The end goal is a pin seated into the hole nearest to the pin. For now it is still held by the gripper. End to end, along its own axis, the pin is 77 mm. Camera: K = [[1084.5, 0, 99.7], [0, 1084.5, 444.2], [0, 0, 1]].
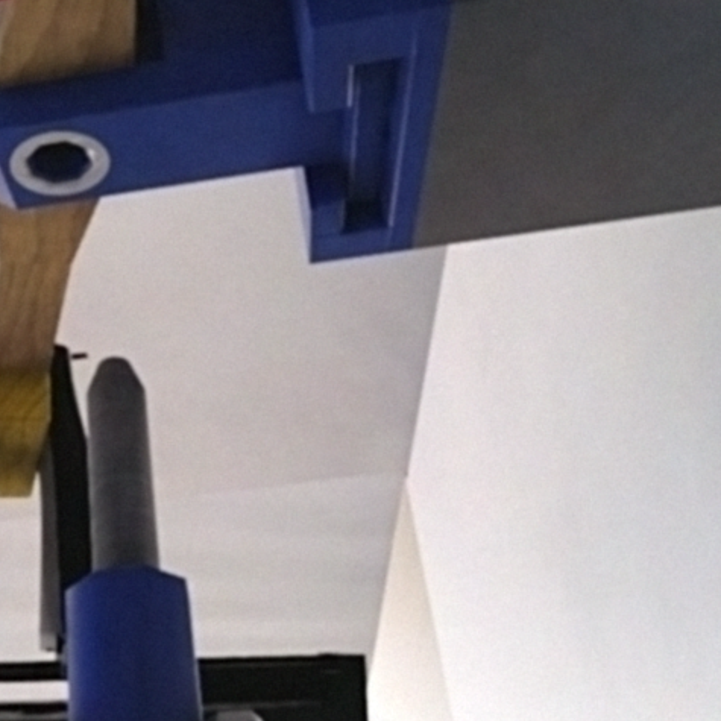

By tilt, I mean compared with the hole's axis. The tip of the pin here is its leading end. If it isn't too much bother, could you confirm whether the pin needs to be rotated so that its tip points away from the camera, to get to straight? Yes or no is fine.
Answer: No
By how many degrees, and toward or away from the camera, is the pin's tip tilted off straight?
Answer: 11.3 degrees, away from the camera.
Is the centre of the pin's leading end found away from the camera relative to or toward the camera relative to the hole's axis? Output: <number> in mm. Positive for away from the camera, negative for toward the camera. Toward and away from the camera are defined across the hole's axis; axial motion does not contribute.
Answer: -3.8
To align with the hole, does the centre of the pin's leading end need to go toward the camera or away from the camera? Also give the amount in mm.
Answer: Away, 3.8 mm
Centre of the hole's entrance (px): (59, 164)
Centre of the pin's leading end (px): (114, 365)
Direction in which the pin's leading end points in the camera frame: [-0.04, -0.82, 0.57]
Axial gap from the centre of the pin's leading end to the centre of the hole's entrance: 36.8 mm
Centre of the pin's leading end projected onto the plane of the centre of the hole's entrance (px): (94, 144)
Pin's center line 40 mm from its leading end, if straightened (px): (139, 660)
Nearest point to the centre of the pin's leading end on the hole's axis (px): (74, 381)
